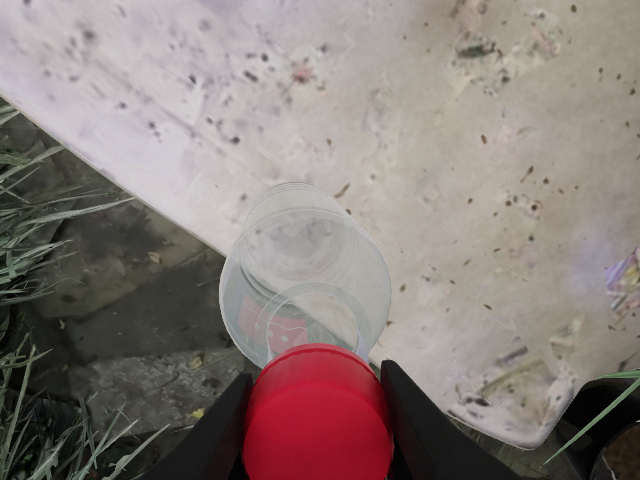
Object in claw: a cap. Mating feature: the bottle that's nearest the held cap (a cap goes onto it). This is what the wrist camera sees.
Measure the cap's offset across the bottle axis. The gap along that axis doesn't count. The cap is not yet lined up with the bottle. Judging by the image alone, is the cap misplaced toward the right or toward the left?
Toward the left
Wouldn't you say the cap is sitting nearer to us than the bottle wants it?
No
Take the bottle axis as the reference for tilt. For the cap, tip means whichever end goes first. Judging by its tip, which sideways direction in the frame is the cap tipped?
Right
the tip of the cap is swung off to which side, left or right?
right
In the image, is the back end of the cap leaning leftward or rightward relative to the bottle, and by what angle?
Leftward, 5°
